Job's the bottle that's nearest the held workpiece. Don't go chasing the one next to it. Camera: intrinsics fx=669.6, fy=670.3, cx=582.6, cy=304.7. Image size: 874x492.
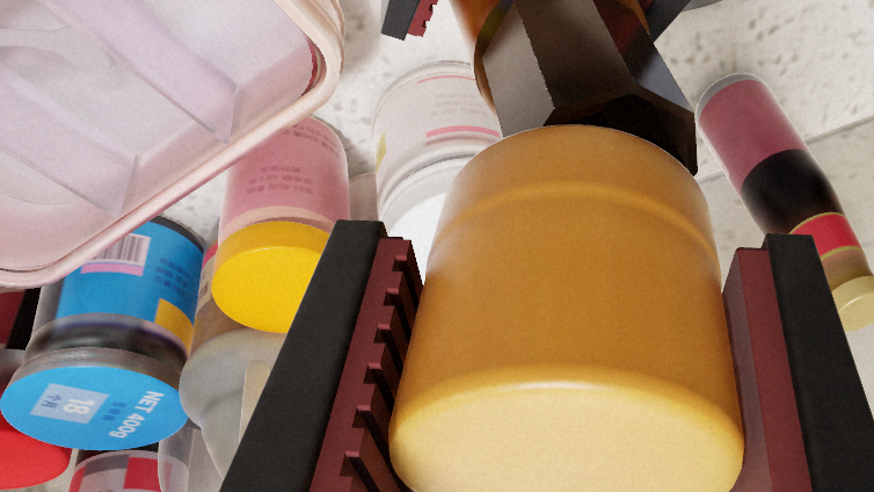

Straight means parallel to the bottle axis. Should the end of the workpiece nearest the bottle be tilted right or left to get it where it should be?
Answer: left
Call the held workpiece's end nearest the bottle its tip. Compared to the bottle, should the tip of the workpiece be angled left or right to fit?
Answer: Left.
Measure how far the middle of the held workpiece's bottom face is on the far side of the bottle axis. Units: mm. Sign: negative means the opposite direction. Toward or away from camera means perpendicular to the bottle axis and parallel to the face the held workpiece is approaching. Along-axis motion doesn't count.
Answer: -6.5
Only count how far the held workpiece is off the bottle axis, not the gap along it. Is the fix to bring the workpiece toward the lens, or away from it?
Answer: Away from the lens, 6.5 mm.
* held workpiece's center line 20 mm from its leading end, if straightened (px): (619, 363)
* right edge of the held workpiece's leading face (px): (709, 207)
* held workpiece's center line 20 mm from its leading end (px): (570, 368)
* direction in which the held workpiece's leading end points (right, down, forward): [0.02, -0.78, 0.62]
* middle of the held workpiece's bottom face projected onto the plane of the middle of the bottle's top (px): (551, 157)
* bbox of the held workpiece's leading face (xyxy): [442, 122, 710, 313]
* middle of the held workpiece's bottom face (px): (576, 232)
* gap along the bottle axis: 14.8 mm
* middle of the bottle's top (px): (609, 172)
